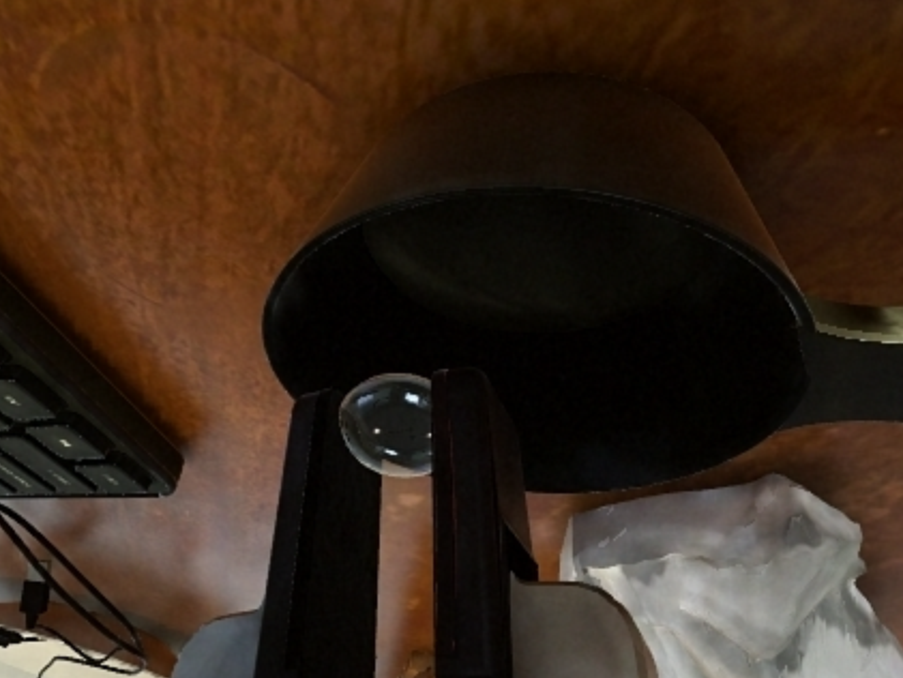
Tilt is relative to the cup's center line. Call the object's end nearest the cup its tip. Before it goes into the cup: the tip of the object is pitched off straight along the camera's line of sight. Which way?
Away from the lens
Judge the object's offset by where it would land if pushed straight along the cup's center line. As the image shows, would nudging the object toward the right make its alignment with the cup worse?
No
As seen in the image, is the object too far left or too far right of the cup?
Too far left
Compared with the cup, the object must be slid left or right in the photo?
Right
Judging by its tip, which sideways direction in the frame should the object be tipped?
Right
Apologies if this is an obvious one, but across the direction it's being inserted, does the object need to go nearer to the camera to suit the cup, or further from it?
further
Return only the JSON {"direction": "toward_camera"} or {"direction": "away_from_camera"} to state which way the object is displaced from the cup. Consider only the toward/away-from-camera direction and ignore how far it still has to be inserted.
{"direction": "toward_camera"}
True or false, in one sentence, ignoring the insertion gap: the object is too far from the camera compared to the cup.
False, it is not too far from the camera.
